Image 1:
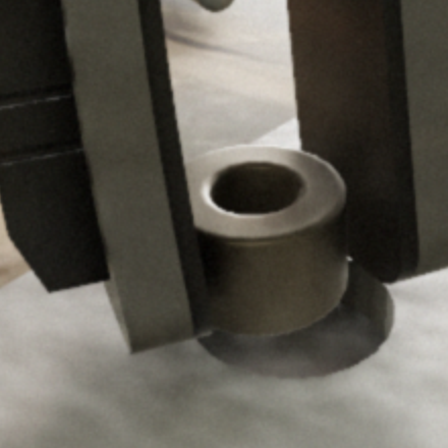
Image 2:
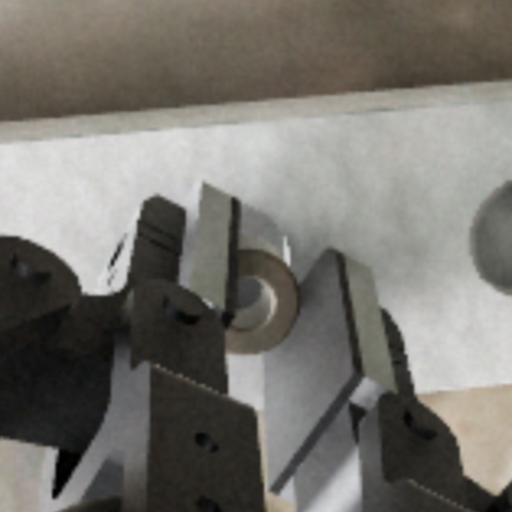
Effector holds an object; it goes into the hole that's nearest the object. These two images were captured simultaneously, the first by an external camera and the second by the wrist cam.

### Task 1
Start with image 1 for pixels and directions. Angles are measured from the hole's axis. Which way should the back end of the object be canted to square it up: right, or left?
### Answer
It should be canted right.

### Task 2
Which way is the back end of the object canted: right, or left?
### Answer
It's canted left.

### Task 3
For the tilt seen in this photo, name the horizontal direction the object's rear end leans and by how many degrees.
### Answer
Left, 1.7°

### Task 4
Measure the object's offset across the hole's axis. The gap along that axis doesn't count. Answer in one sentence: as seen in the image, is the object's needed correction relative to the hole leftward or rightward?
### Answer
Its needed correction is rightward.
